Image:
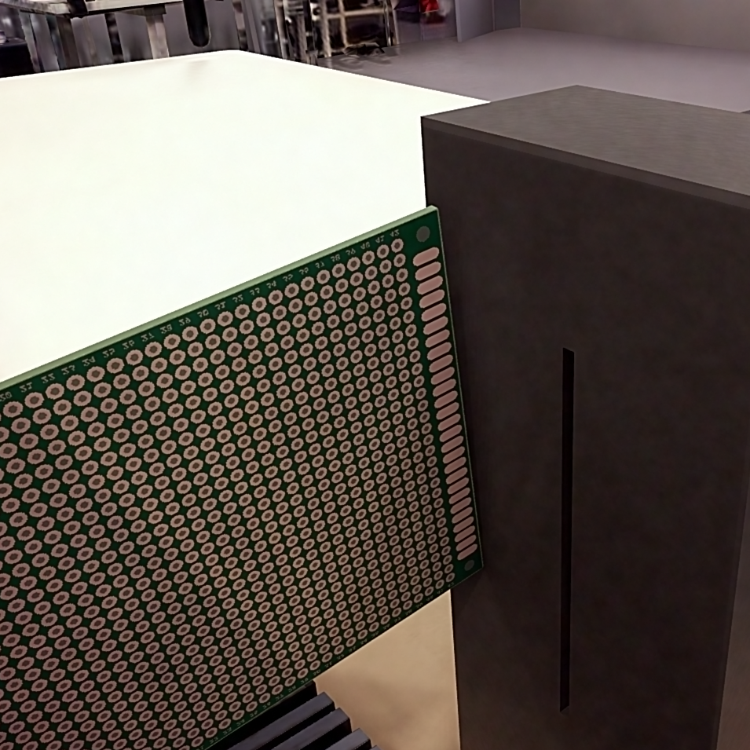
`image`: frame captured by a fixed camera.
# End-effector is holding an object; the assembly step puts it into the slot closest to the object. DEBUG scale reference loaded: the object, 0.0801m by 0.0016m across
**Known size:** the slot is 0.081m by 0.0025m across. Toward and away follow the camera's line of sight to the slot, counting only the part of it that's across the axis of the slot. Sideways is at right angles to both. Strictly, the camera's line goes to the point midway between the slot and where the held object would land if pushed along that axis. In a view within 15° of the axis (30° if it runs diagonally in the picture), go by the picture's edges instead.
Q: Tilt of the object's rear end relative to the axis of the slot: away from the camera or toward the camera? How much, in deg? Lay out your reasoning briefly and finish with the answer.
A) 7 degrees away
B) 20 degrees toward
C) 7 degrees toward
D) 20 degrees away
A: If it were straight, the object would be seen about 58° from end-on
It's seen about 65° from end-on
Its rear end leans 65 - 58 = 7° away from the camera, so its leading end points toward the camera
Final answer: A
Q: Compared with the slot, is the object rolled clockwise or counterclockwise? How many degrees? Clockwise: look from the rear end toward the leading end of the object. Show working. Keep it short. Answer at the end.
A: Across its leading end, its midline runs from (435, 206) to (481, 564)
Matched to the slot, that would run from (422, 200) to (491, 574)
So it's rolled about 5° clockwise
Final answer: clockwise, 5 degrees
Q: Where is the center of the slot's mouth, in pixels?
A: (566, 553)
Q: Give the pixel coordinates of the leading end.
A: (461, 411)
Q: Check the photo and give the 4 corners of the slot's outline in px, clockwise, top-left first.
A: (562, 347), (574, 352), (568, 719), (560, 712)
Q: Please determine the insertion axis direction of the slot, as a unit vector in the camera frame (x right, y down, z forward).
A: [0.75, -0.32, 0.58]
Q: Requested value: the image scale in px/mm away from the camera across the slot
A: 3.2
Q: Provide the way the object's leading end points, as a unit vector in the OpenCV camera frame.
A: [0.78, -0.42, 0.47]
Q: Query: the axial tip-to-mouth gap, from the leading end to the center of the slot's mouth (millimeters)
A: 6.3 mm
